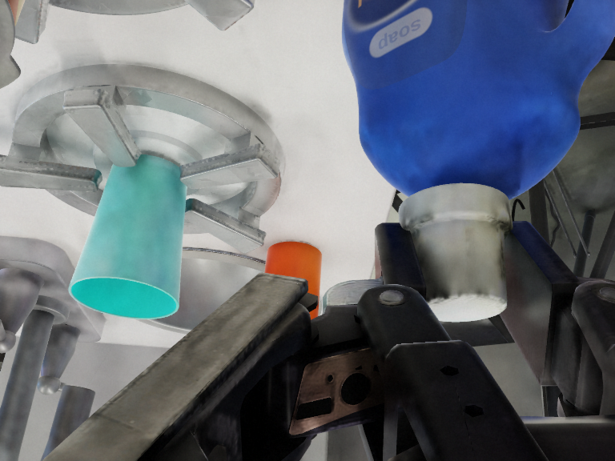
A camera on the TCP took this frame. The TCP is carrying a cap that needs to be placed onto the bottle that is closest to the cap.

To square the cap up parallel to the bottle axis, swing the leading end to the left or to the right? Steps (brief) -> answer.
Leading end at (453, 207)
20 mm back along its center line: (460, 289)
If it were straight, that would be at (456, 286)
The difference has a component of 3.8 px to the right
At about 4.64 px/mm, that's 3.8 / 4.64 = 0.8 mm
Its tail end leans asin(0.8 / 20) = 2° that way, so its leading end points to the left
=> right

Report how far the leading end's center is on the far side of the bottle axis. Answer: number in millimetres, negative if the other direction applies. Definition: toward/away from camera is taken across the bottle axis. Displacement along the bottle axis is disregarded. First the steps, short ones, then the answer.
Leading end at (453, 207), bottle at (477, 196)
Gap along the axis ≈ 4.7 mm
Pushed straight on, it lands at (452, 190)
Its miss has a component of 7.5 px nearer to the camera
Scale that way ≈ 2.2 px/mm
Offset = 7.5 / 2.2 = 3.4 mm
=> -3.4

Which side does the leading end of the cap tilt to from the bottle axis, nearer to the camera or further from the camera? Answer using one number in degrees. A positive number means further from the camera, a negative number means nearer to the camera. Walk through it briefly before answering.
Leading end at (453, 207)
20 mm back along its center line: (460, 289)
If it were straight, that would be at (456, 286)
The difference has a component of 3.3 px further from the camera
At about 1.85 px/mm, that's 3.3 / 1.85 = 1.8 mm
Its tail end leans asin(1.8 / 20) = 5° that way, so its leading end points nearer to the camera
=> -5

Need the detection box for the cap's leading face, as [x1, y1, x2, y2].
[398, 182, 509, 229]

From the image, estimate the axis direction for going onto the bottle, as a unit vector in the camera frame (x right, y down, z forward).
[0.07, -0.88, 0.47]

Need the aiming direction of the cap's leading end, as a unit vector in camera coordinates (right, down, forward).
[0.01, -0.91, 0.40]

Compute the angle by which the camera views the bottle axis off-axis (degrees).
59

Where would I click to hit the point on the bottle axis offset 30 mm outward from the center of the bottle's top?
(483, 314)

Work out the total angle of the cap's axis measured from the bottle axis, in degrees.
6
